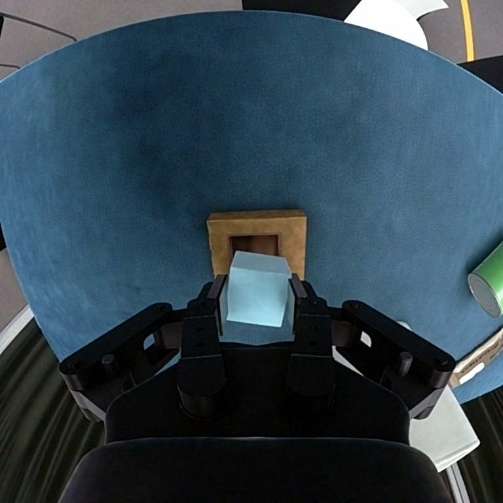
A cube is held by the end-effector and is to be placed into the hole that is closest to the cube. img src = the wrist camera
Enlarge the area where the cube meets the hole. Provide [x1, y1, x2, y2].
[180, 190, 320, 330]
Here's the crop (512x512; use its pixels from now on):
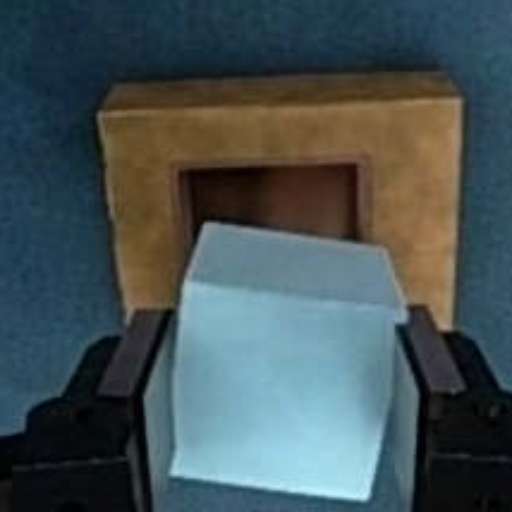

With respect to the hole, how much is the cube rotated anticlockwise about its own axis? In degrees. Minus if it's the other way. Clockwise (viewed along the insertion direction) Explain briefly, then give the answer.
Across its leading end, its midline runs from [194, 305] to [370, 330]
Matched to the hole, that would run from [193, 320] to [372, 315]
So it's rolled about 11° clockwise
=> -11

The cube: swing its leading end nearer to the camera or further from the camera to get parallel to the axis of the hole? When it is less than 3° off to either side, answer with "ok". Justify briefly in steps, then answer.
If it were straight, the cube would be seen about 32° from end-on
It's seen about 21° from end-on
Its tail end leans 32 - 21 = 11° nearer to the camera, so its leading end points further from the camera
=> nearer

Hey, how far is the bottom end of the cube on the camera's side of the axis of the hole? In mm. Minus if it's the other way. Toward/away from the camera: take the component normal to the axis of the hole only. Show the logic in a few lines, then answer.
Leading end at [282, 318], hole at [274, 248]
Gap along the axis ≈ 14.6 mm
Pushed straight in, it lands at [282, 282]
Its miss has a component of 33.8 px further from the camera
Scale that way ≈ 4.17 px/mm
Offset = 33.8 / 4.17 = 8.1 mm
=> -8.1

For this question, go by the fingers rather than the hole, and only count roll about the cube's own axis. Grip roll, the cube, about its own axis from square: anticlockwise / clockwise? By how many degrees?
clockwise, 9°

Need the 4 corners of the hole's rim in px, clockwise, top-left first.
[176, 169], [363, 162], [363, 321], [192, 326]

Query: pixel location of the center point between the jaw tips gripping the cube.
[282, 373]

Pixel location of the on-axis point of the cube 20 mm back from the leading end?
[281, 358]

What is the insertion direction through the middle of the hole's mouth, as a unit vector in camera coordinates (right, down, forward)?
[0.02, -0.43, 0.90]

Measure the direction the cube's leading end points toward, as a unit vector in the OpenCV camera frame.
[0.03, -0.26, 0.97]

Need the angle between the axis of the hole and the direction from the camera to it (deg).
27°

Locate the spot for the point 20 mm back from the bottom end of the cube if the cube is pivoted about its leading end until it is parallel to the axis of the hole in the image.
[282, 376]
